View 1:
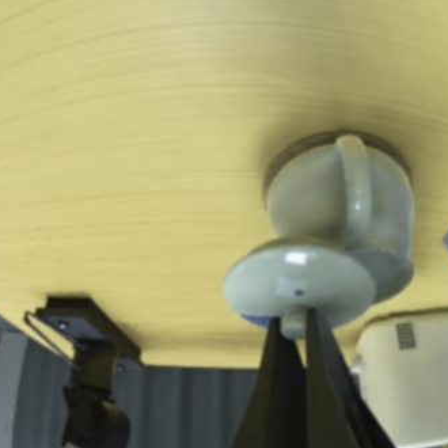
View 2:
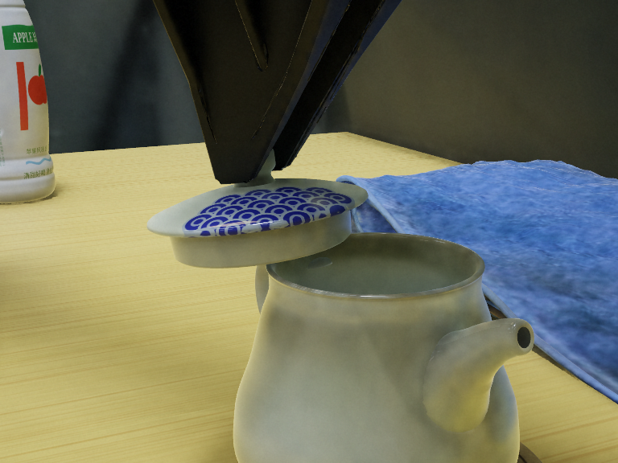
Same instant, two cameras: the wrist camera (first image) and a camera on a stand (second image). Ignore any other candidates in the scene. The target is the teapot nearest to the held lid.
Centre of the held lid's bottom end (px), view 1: (299, 275)
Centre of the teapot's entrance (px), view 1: (352, 284)
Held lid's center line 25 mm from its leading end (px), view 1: (298, 327)
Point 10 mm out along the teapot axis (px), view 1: (355, 302)
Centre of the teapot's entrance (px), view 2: (373, 260)
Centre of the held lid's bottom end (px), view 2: (263, 244)
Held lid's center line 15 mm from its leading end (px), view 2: (256, 194)
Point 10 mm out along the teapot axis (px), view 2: (373, 226)
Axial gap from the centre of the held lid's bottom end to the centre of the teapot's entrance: 5 mm
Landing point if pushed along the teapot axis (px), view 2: (264, 259)
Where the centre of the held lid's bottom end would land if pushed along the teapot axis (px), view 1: (299, 267)

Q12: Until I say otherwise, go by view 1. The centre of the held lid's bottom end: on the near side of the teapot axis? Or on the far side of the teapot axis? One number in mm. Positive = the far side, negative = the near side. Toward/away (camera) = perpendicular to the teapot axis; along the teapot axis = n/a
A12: -21

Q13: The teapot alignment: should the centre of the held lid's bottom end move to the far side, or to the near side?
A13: Far side

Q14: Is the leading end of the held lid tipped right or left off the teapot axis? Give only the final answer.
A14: Right

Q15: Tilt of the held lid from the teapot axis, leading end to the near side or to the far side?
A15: Far side

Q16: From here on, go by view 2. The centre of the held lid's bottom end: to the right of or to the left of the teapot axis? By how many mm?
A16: Left, 32 mm

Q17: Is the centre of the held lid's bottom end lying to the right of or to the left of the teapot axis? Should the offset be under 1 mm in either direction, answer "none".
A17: Left
